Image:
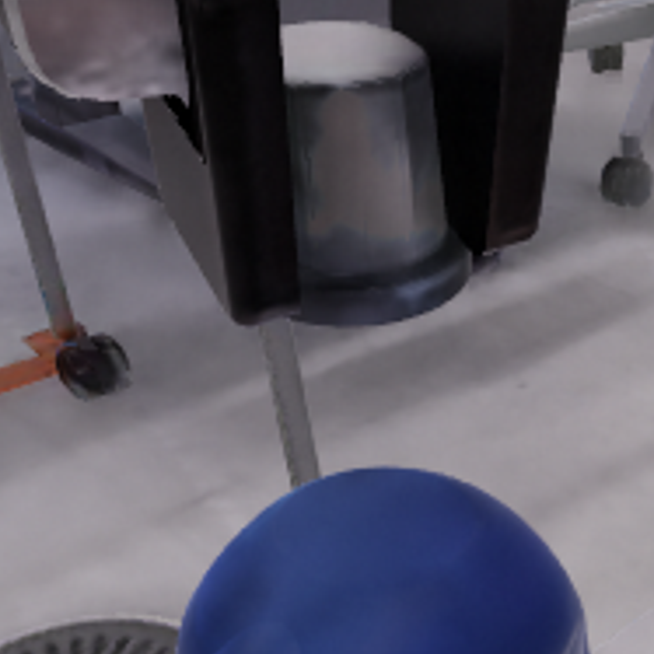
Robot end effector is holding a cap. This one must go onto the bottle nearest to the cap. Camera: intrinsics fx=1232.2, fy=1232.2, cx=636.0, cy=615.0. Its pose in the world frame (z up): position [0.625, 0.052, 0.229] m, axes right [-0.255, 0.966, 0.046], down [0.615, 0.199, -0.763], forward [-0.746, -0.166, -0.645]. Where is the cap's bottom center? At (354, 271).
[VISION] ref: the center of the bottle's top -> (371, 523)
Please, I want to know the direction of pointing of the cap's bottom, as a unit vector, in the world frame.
[-0.04, -0.02, -1.00]
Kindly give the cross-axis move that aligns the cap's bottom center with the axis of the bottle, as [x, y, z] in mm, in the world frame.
[15.4, 6.7, 0.0]
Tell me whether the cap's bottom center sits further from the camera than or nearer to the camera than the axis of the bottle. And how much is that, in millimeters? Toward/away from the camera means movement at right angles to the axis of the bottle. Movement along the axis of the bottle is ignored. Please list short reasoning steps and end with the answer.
Bottom at (354, 271), bottle at (371, 523)
Gap along the axis ≈ 22.8 mm
Pushed straight on, it lands at (373, 444)
Its miss has a component of 78.5 px further from the camera
Scale that way ≈ 4.69 px/mm
Offset = 78.5 / 4.69 = 16.7 mm
Final answer: further, 16.7 mm
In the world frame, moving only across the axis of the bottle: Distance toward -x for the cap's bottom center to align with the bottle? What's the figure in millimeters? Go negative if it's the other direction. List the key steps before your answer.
Move to the right ≈ -1.2 mm, along [-0.46, 0.89, 0.00]
Move further from the camera ≈ -16.7 mm, along [-0.89, -0.46, 0.00]
x: -1.2 × -0.46 + -16.7 × -0.89 = 15.4 mm
Final answer: -15.4
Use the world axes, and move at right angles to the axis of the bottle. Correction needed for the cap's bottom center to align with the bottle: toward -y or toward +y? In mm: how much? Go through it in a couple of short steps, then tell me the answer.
Move to the right ≈ -1.2 mm, along [-0.46, 0.89, 0.00]
Move further from the camera ≈ -16.7 mm, along [-0.89, -0.46, 0.00]
y: -1.2 × 0.89 + -16.7 × -0.46 = 6.6 mm
Final answer: +y, 6.6 mm
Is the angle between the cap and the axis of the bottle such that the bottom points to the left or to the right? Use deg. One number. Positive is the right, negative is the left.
0
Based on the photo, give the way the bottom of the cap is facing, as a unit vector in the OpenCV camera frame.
[-0.06, 0.74, 0.68]
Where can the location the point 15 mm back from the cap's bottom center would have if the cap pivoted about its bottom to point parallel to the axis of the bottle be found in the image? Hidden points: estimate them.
(340, 136)
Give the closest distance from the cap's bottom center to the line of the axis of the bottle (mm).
16.8 mm
